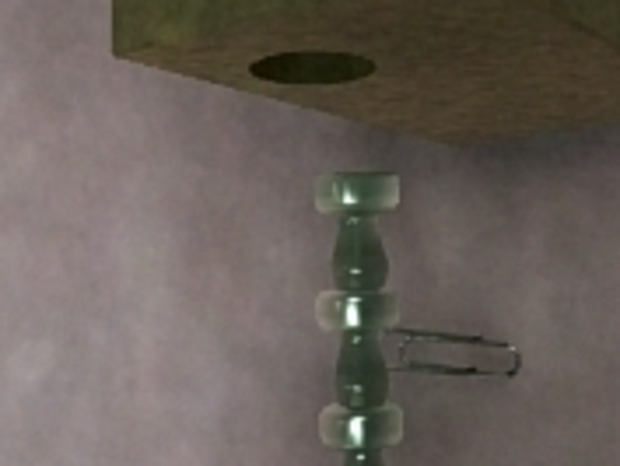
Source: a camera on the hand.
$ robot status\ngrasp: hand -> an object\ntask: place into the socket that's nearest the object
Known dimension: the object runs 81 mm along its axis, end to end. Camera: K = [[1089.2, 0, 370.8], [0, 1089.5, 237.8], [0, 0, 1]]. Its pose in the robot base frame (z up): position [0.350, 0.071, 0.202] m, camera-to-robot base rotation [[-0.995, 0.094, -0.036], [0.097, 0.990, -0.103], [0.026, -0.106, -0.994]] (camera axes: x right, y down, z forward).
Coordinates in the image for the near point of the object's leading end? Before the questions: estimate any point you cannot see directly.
(356, 172)
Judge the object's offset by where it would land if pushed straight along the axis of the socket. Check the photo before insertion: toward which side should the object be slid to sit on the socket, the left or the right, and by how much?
The left, 6 mm
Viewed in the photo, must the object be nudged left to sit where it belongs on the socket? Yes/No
Yes
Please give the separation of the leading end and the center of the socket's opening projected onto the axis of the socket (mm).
14 mm
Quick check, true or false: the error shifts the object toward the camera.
False
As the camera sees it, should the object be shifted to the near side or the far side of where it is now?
the near side
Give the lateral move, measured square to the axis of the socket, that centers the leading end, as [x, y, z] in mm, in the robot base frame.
[5.6, -0.4, 3.6]
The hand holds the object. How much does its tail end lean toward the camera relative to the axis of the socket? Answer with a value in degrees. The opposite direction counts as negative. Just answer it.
-8
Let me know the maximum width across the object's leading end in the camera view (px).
84 px
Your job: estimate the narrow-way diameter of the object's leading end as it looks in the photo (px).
2 px
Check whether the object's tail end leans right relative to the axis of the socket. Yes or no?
yes
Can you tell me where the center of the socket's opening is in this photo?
(312, 69)
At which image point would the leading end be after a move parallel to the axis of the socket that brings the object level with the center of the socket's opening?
(353, 75)
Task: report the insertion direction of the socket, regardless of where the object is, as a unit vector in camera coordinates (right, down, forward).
[-0.02, -0.99, 0.11]
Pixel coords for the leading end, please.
(355, 173)
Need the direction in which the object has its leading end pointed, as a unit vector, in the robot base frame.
[-0.05, -0.99, 0.14]
